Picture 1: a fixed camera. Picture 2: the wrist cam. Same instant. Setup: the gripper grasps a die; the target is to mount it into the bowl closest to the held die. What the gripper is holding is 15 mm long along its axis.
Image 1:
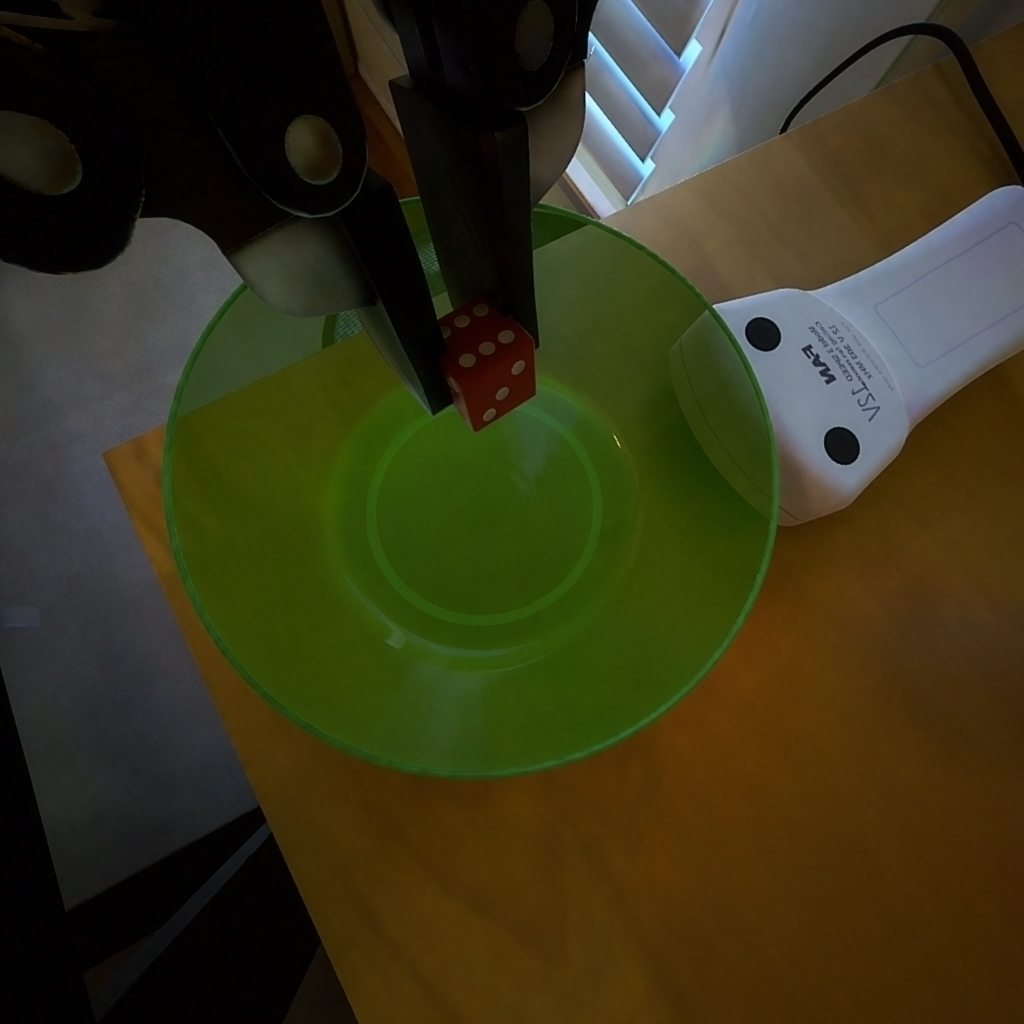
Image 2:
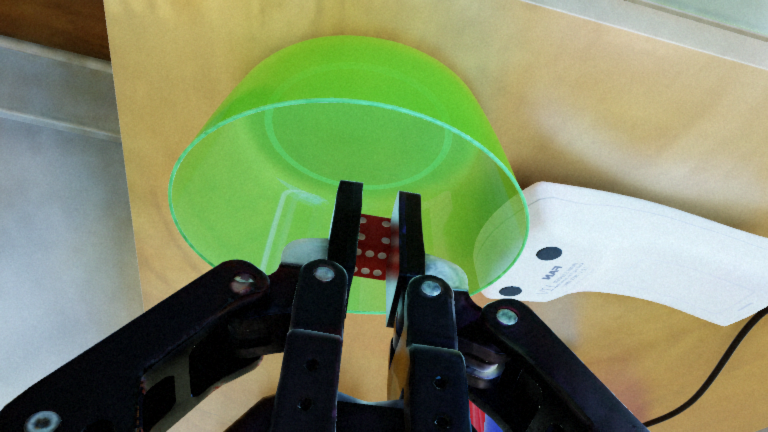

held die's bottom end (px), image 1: [486, 390]
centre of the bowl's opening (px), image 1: [483, 443]
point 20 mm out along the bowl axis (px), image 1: [482, 396]
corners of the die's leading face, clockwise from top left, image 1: [435, 386], [496, 349], [538, 395], [475, 435]
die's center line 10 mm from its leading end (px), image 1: [478, 353]
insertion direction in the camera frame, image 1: [-0.06, 0.20, 0.98]
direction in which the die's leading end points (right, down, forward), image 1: [0.08, 0.38, 0.92]
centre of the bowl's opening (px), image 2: [349, 232]
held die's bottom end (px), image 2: [369, 230]
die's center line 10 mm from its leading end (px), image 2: [368, 252]
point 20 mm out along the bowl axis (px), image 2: [343, 284]
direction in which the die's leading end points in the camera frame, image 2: [0.02, -0.65, 0.76]
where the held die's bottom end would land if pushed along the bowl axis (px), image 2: [370, 222]
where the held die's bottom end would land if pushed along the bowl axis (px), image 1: [486, 398]
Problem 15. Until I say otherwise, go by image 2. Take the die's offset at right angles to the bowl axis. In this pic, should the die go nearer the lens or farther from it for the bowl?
Farther
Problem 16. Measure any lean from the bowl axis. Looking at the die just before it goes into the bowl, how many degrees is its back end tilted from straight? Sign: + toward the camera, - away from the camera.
+14°
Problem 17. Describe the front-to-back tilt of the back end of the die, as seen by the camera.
Leaning toward the camera
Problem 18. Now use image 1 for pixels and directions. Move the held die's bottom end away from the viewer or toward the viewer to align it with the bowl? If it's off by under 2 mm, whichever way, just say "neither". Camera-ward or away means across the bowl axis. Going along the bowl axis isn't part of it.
toward
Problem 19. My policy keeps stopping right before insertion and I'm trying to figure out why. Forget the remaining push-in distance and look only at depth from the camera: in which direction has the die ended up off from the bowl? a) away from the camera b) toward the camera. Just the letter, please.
a
